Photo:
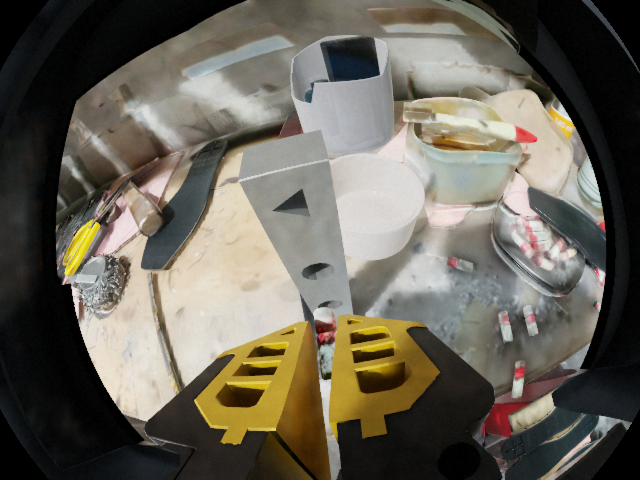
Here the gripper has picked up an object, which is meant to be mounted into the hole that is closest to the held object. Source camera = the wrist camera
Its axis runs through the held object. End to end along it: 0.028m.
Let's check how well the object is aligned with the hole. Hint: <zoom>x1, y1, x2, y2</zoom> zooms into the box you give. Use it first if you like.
<zoom>230, 240, 390, 400</zoom>
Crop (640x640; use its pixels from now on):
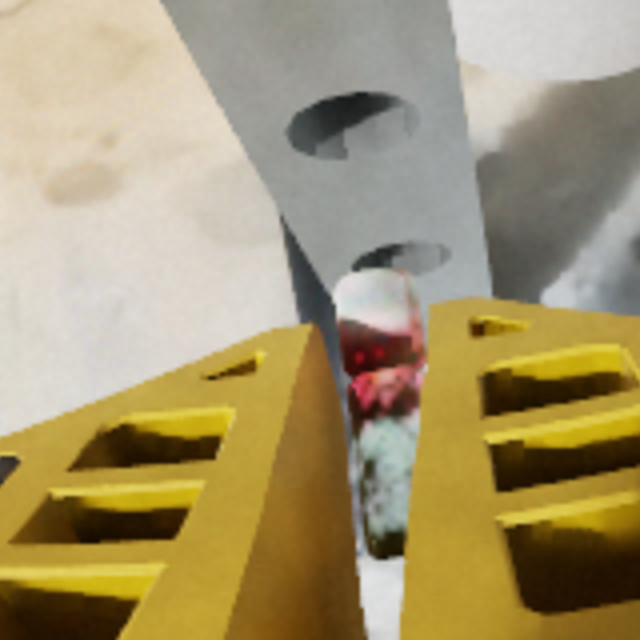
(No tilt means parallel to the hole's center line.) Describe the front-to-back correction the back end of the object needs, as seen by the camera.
Leaning toward the camera
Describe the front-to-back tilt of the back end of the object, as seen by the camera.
Leaning away from the camera
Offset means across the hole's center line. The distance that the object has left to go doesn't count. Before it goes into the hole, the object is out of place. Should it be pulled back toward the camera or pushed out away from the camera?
Pulled back
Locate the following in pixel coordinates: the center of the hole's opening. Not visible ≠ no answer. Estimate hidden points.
x=353, y=127
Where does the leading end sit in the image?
x=373, y=277
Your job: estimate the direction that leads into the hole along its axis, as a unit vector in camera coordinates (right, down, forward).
[-0.13, -0.79, 0.59]
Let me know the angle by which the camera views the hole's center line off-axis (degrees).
61 degrees
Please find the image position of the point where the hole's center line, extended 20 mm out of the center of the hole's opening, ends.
x=379, y=307
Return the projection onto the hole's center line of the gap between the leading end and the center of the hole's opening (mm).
15.5 mm
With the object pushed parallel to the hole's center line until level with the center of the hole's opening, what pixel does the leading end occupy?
x=355, y=145
